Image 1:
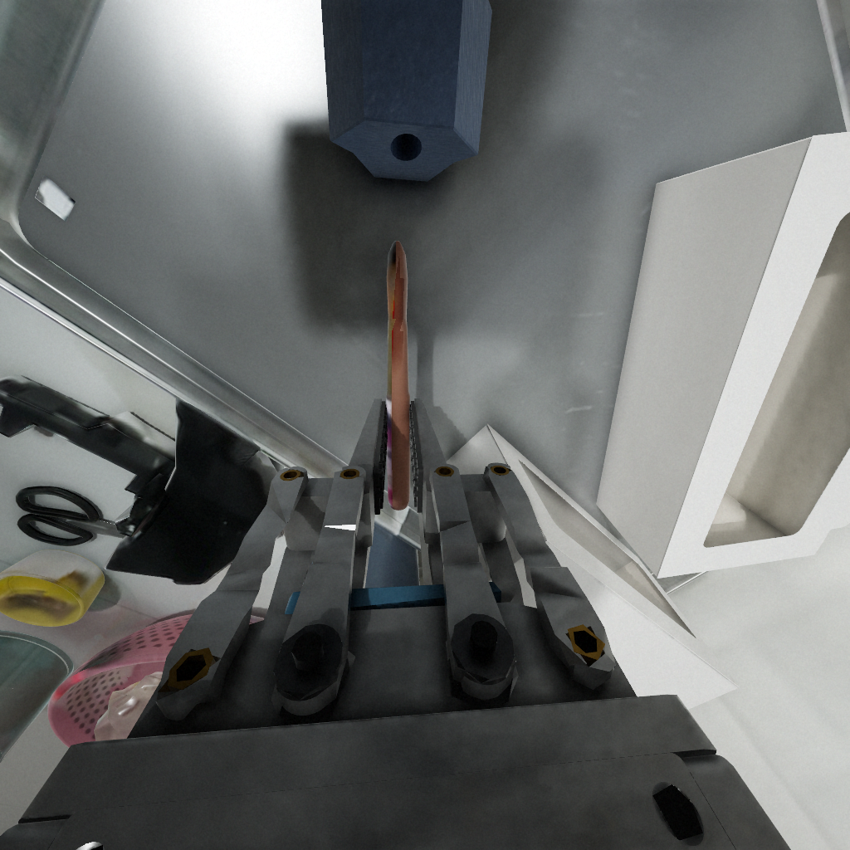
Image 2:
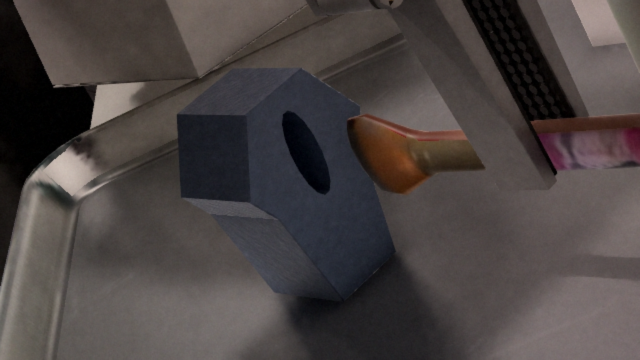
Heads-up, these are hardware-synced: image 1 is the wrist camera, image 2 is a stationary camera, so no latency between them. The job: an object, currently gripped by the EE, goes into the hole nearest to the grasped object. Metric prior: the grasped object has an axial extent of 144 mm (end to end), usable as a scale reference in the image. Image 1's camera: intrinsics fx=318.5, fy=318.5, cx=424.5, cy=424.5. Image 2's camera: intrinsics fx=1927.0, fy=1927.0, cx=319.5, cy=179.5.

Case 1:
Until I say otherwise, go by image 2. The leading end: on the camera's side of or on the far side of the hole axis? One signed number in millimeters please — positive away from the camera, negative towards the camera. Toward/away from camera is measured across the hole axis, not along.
-4
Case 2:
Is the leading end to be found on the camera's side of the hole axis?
Yes
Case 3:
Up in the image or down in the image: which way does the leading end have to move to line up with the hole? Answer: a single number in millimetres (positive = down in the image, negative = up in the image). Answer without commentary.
0
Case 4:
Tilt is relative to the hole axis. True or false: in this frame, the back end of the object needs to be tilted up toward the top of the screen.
False
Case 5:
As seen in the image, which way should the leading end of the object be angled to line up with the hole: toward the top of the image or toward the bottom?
top
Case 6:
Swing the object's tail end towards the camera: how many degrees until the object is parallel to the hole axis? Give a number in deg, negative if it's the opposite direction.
-1
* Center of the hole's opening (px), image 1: [406, 148]
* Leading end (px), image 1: [396, 243]
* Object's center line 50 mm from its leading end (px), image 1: [397, 354]
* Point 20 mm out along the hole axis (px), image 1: [405, 207]
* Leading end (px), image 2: [359, 156]
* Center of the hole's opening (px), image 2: [306, 153]
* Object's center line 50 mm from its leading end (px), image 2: [458, 150]
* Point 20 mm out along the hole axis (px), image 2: [342, 154]
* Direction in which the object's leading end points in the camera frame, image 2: [-0.61, 0.03, 0.79]
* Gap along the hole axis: 34 mm
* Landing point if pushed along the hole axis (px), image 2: [297, 153]
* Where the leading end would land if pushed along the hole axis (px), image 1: [397, 146]
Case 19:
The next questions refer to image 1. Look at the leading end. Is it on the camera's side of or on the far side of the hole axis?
Camera's side
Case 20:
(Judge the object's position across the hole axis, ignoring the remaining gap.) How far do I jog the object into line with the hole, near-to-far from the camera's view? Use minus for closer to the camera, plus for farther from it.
+2 mm
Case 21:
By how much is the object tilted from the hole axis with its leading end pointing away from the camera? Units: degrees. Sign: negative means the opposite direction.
4
